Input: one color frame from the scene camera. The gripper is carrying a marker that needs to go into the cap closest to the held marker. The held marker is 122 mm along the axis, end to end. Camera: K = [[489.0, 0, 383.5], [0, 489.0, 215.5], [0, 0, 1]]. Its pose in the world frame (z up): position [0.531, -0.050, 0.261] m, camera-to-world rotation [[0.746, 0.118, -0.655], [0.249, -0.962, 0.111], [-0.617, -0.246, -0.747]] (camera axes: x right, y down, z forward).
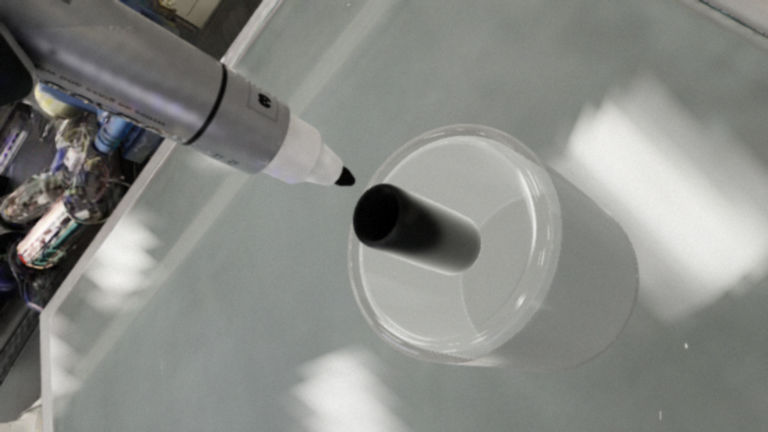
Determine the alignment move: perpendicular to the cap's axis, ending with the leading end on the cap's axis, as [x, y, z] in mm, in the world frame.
[-1.3, -4.6, 0.0]
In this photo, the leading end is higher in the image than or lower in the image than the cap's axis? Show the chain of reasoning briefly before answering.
Leading end at (353, 182), cap at (376, 214)
Gap along the axis ≈ 11.6 mm
Pushed straight in, it lands at (385, 196)
Its miss has a component of 19.6 px up in the image
Scale that way ≈ 4.14 px/mm
Offset = 19.6 / 4.14 = 4.7 mm
Final answer: higher
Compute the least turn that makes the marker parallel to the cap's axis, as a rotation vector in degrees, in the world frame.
[4, 5, 0]
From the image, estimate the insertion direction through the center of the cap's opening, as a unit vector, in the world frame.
[0.00, 0.00, -1.00]
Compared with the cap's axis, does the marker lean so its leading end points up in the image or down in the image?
down
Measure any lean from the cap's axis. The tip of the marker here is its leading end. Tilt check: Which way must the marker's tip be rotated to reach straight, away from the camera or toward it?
The tip must be rotated 6° away from the camera.
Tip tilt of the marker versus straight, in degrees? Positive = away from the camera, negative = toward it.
-6°
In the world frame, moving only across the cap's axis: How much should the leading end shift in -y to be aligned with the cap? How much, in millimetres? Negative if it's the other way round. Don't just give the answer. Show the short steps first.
Move down in the image ≈ 4.7 mm, along [-0.19, -0.98, 0.00]
Move away from the camera ≈ 0.4 mm, along [-0.98, 0.19, 0.00]
y: 4.7 × -0.98 + 0.4 × 0.19 = -4.5 mm
Final answer: 4.5
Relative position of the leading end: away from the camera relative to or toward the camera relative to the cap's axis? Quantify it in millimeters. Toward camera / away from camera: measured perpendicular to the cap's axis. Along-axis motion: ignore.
toward, 0.4 mm
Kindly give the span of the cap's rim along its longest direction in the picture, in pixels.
55 px
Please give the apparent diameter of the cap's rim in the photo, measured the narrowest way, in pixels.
41 px
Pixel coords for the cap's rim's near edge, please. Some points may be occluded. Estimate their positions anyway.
(396, 223)
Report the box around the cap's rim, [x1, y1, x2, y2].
[355, 187, 399, 241]
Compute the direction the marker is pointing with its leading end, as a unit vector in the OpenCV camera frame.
[0.66, 0.32, 0.68]
